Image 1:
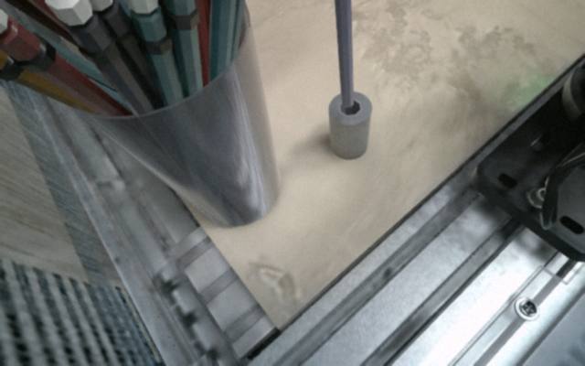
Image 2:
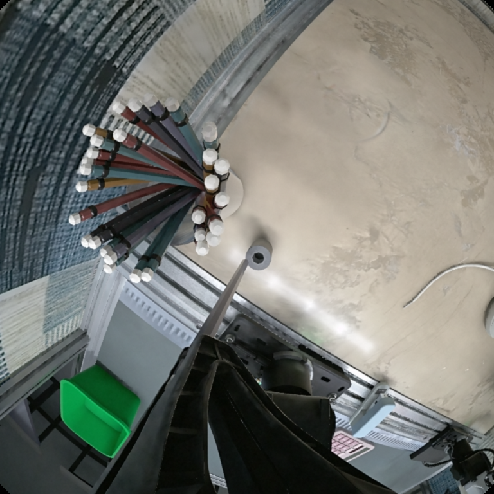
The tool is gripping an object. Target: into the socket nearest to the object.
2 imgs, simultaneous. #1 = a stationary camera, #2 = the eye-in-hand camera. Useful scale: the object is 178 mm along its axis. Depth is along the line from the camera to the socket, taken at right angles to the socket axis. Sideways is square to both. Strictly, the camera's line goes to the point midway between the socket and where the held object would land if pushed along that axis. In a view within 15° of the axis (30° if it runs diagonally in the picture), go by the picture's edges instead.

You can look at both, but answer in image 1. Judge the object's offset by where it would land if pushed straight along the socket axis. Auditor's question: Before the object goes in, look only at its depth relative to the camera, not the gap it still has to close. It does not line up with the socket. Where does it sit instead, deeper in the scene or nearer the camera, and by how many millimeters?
Nearer the camera, 11 mm

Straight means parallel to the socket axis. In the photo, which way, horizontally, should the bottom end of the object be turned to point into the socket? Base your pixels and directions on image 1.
Left

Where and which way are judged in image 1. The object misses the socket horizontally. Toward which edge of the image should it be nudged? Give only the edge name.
right

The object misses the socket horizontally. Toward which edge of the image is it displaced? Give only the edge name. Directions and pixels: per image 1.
left

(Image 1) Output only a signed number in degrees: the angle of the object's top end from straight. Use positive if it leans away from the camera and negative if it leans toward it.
3
